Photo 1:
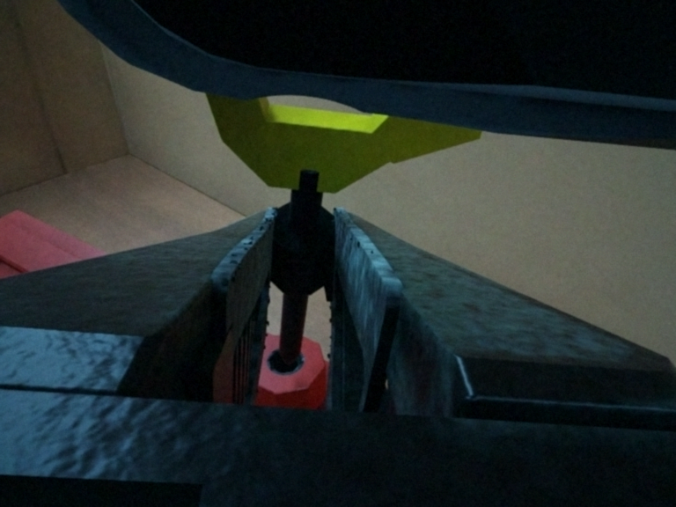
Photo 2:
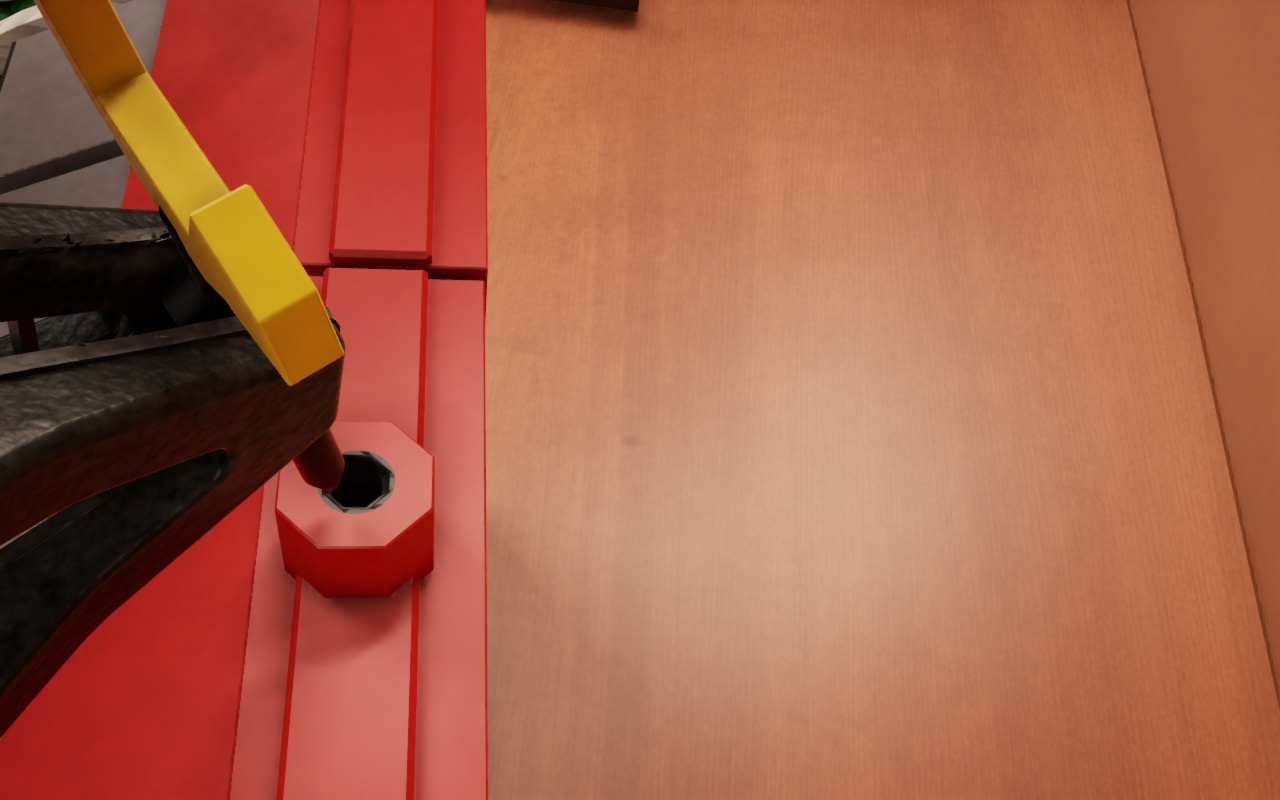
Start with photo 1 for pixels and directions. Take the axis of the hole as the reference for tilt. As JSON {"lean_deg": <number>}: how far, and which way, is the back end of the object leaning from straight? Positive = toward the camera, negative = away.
{"lean_deg": 12.7}

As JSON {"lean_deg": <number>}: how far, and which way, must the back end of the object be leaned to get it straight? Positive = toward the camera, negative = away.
{"lean_deg": -12.7}

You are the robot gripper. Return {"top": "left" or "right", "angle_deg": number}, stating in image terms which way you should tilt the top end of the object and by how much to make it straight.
{"top": "left", "angle_deg": 5.3}

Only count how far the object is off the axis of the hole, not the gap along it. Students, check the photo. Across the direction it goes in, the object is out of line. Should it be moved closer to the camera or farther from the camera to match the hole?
Farther

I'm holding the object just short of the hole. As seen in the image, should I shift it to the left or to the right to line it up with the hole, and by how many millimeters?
To the left, 0.9 mm
